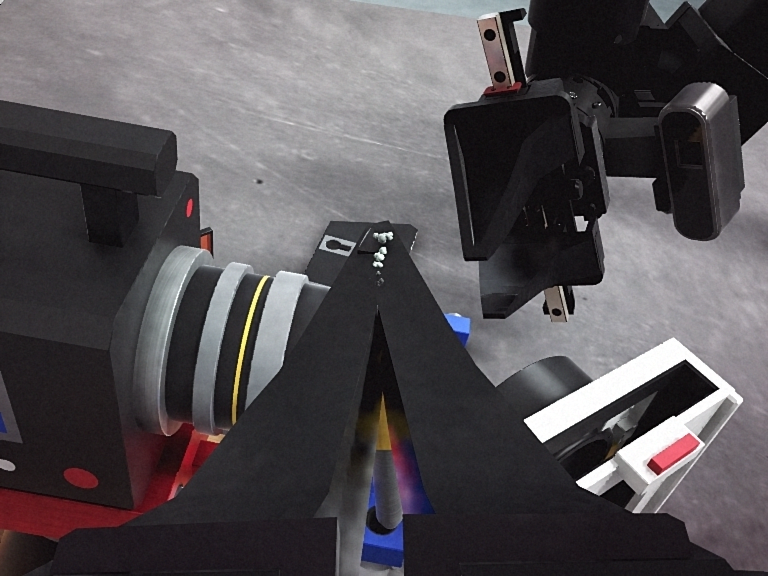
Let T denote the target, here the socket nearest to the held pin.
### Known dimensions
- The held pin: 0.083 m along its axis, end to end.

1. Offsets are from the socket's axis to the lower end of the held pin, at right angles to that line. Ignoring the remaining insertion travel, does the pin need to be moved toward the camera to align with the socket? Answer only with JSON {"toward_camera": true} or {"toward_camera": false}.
{"toward_camera": false}

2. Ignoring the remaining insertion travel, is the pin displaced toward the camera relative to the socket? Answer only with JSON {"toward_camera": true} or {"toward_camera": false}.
{"toward_camera": true}

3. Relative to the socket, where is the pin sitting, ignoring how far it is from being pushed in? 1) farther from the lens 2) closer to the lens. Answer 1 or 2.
2

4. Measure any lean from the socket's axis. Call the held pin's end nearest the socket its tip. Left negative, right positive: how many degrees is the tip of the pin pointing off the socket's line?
8°

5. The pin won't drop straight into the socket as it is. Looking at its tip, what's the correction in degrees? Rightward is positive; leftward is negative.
-8°

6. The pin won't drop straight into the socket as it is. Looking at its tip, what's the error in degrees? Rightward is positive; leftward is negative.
+8°

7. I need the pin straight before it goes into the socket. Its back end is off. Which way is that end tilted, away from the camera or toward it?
Toward the camera.

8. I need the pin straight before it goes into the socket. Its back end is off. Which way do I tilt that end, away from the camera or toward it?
Away from the camera.

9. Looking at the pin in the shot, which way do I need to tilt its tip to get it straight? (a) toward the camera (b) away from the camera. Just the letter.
a

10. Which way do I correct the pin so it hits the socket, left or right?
left

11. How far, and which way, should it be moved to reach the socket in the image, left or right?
2.4 mm left

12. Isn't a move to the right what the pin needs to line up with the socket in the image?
No
